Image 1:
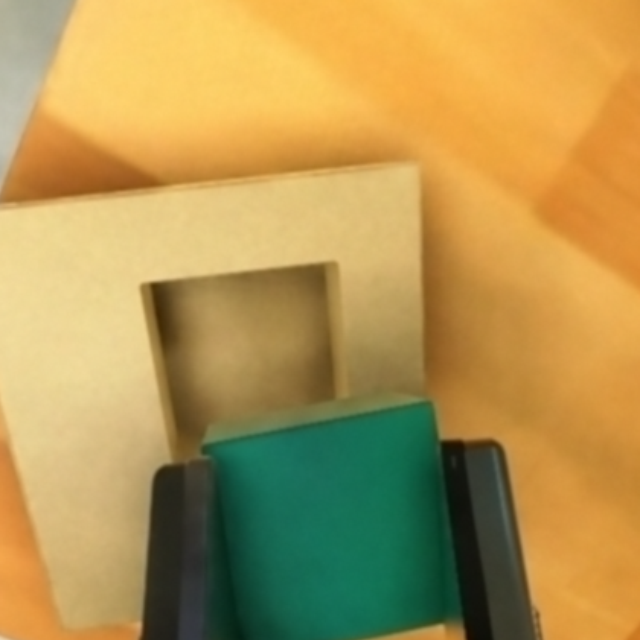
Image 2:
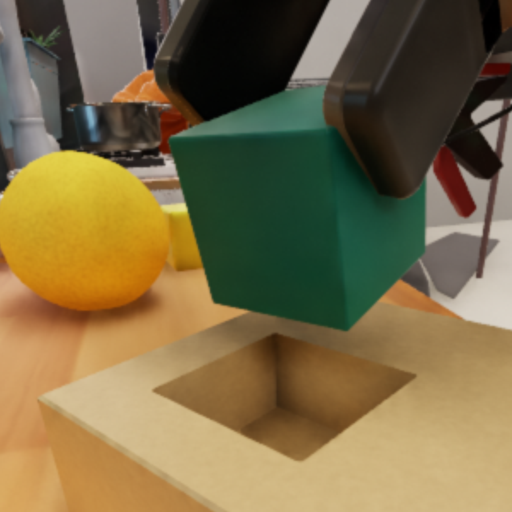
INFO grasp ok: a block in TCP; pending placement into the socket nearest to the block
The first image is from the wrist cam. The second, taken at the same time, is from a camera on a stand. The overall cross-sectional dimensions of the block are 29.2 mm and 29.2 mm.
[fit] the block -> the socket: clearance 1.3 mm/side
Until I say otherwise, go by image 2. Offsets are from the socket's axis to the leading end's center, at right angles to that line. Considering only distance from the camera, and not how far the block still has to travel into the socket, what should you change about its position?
Move it closer to the camera
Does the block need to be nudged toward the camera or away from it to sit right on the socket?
Toward it
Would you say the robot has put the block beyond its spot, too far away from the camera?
Yes
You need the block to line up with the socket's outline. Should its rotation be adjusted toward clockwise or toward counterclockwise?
It should be adjusted toward clockwise.
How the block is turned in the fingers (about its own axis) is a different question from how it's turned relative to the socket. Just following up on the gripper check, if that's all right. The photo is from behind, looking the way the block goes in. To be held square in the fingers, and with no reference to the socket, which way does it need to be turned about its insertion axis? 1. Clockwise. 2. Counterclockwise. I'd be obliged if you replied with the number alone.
1
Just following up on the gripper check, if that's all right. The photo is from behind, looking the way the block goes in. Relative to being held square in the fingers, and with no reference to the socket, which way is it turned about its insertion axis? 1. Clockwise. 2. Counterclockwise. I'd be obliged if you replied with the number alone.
2
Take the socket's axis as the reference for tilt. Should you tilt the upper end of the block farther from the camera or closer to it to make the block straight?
farther
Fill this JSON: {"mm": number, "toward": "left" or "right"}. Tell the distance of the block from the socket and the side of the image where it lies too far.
{"mm": 5.9, "toward": "right"}
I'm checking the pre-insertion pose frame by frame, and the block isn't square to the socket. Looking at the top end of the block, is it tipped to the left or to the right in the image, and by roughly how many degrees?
To the left, about 8°
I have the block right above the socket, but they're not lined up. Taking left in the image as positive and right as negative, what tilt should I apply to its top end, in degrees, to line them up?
-8°
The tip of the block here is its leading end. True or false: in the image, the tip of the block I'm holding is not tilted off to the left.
True
